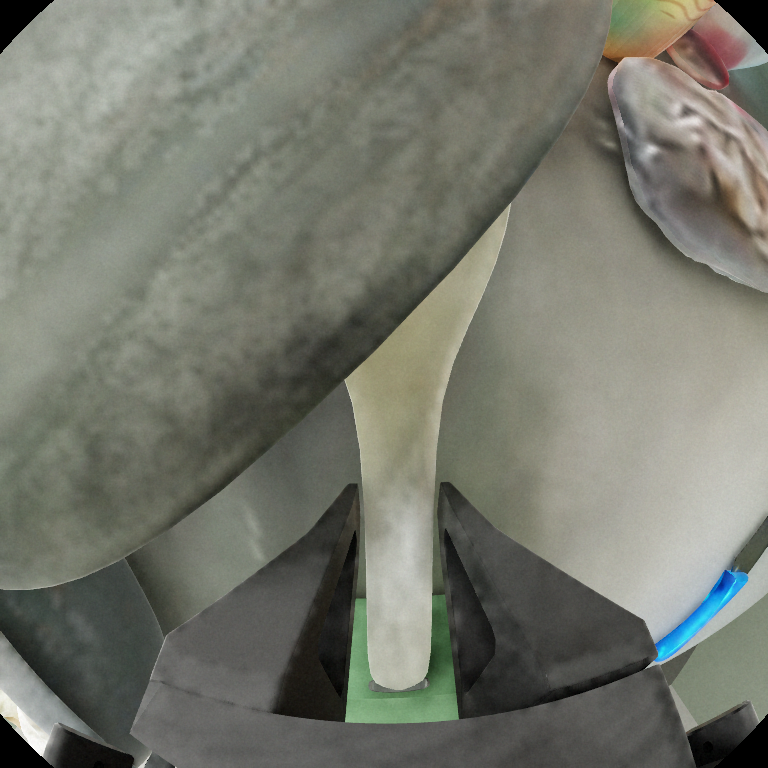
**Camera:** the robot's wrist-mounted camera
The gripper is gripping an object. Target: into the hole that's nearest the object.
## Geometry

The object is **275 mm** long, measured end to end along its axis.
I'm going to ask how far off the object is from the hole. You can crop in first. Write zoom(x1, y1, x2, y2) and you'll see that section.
zoom(330, 568, 530, 768)
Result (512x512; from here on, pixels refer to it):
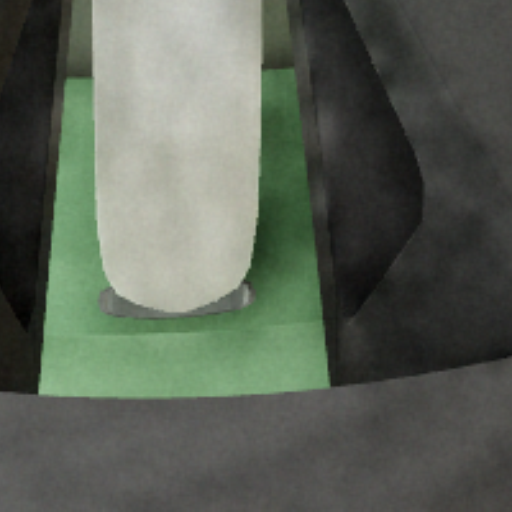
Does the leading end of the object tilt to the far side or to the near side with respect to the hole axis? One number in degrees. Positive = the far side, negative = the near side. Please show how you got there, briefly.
Leading end at [177, 295]
50 mm back along its center line: [178, 128]
If it were straight, that would be at [176, 130]
The difference has a component of 2.4 px to the far side
At about 4.65 px/mm, that's 2.4 / 4.65 = 0.5 mm
Its back end leans asin(0.5 / 50) = 1° that way, so its leading end points to the near side
=> -1
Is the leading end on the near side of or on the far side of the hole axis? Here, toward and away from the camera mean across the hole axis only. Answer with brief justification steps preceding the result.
Leading end at [177, 295], hole at [176, 298]
Gap along the axis ≈ 3.4 mm
Pushed straight in, it lands at [177, 304]
Its miss has a component of 6.3 px to the near side
Scale that way ≈ 4.12 px/mm
Offset = 6.3 / 4.12 = 1.5 mm
=> near side
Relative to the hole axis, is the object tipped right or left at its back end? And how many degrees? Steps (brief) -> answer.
Leading end at [177, 295]
50 mm back along its center line: [178, 128]
If it were straight, that would be at [176, 130]
The difference has a component of 2.0 px right
At about 6.77 px/mm, that's 2.0 / 6.77 = 0.3 mm
Its back end leans asin(0.3 / 50) = 0° that way
=> 0°
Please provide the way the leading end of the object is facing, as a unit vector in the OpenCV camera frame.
[0.02, 0.99, 0.15]
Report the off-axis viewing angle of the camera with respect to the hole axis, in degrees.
31
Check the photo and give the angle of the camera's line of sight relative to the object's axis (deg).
32
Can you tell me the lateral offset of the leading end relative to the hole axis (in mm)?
1.5
